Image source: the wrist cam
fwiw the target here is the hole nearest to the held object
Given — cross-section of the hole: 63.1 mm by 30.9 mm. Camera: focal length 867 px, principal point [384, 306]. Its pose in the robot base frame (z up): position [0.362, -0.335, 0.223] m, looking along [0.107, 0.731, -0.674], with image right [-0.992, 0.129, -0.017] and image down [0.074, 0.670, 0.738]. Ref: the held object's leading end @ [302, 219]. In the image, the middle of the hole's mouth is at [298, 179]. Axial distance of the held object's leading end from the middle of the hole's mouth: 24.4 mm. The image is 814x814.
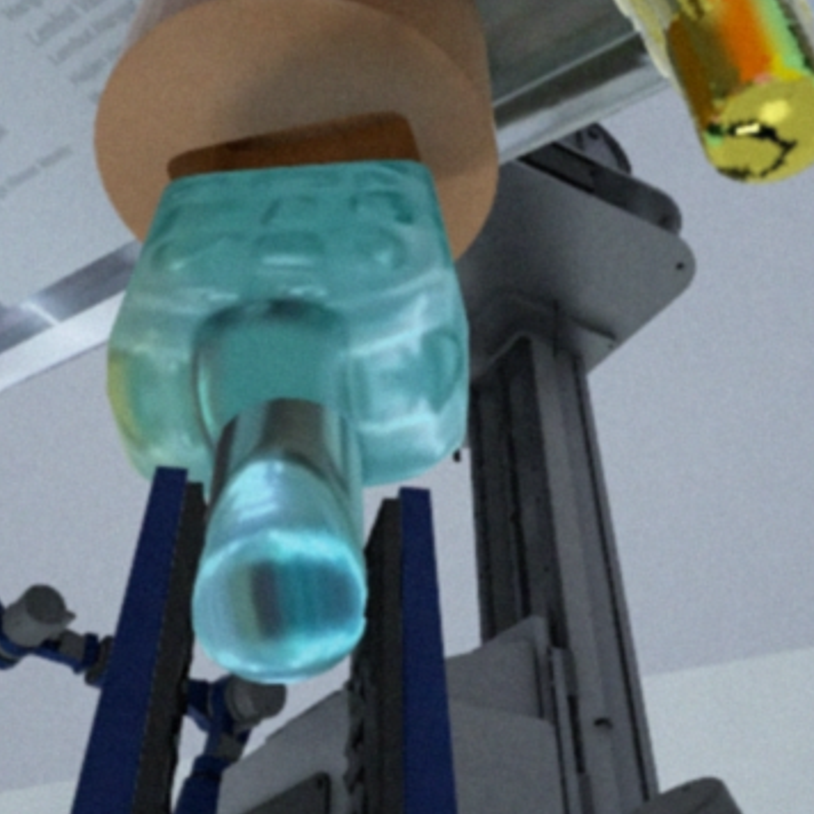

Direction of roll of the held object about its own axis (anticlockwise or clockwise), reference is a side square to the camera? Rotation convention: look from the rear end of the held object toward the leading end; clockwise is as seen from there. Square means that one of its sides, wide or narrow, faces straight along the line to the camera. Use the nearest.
anticlockwise
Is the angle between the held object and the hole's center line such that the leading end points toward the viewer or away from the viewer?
away
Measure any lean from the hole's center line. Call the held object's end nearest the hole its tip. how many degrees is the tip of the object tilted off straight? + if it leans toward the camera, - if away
-15°
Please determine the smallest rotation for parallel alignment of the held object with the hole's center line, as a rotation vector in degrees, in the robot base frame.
[-14, 6, 0]
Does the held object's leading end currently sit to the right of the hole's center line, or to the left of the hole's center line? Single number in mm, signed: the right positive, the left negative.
2.3
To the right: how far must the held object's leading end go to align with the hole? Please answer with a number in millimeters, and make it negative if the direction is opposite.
-2.3
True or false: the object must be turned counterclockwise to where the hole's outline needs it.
True
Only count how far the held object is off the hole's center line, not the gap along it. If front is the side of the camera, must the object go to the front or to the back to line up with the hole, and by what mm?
To the back, 8.9 mm.
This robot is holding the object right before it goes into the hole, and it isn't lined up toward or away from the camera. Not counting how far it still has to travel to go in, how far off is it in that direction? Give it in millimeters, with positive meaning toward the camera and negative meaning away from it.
+8.9 mm
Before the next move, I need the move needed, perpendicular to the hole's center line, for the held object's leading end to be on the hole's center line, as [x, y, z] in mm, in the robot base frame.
[4.8, 7.9, 0.0]
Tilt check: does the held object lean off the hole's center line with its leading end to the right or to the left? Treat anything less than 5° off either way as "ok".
ok
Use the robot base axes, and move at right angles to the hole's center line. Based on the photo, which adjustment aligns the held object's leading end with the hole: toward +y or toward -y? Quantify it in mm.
+y, 7.9 mm
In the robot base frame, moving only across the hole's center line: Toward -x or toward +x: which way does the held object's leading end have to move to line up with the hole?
+x
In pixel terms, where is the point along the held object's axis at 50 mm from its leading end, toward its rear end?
[295, 348]
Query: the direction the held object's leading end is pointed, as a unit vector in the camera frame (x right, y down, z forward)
[-0.05, -0.54, 0.84]
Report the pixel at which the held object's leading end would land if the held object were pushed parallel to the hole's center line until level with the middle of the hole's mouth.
[310, 153]
